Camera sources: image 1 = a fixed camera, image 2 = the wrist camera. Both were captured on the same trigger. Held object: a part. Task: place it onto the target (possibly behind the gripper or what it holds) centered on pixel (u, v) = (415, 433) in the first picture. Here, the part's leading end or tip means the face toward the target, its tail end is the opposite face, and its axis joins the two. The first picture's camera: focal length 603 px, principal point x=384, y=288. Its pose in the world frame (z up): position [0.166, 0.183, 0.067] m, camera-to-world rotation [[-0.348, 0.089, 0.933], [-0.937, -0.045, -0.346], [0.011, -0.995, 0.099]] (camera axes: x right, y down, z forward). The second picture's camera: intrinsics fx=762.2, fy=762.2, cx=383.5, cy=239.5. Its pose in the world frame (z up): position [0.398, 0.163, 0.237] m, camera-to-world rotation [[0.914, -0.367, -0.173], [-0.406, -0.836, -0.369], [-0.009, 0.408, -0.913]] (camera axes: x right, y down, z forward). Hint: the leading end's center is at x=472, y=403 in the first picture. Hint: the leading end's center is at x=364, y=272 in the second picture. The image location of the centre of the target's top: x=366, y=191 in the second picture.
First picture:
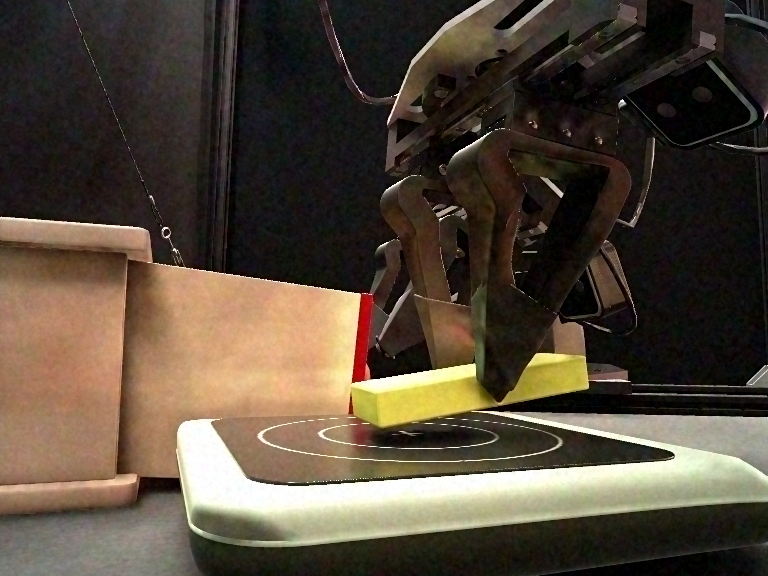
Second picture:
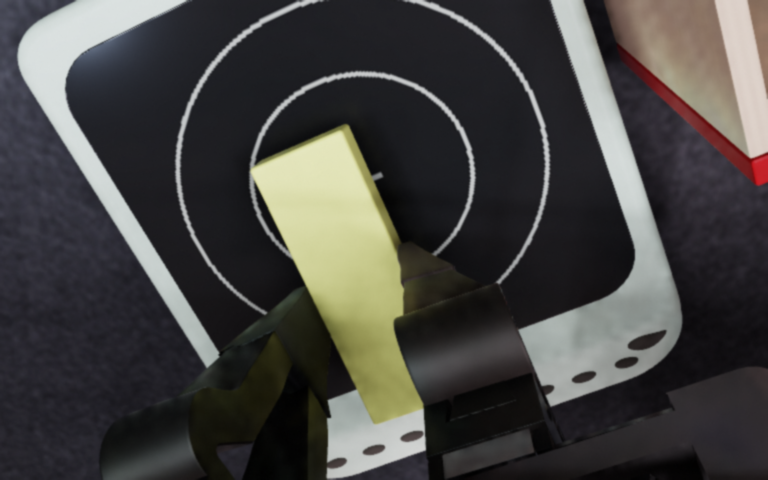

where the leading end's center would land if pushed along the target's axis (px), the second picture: x=365, y=255
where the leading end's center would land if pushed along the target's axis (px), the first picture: x=473, y=434
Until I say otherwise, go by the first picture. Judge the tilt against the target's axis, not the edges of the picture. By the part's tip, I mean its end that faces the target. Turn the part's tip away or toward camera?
toward
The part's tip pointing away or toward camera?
away
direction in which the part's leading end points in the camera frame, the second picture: [0.09, -0.30, 0.95]
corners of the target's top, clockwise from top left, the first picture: x=185, y=417, x=496, y=408, x=750, y=456, x=213, y=494
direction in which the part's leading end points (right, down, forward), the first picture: [0.11, 0.99, -0.02]
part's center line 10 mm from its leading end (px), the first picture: x=469, y=374
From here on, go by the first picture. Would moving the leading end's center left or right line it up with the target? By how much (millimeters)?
19.8 mm left
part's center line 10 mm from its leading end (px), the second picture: x=359, y=284
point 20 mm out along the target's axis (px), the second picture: x=363, y=218
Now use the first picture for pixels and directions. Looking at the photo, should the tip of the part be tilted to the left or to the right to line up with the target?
To the left.
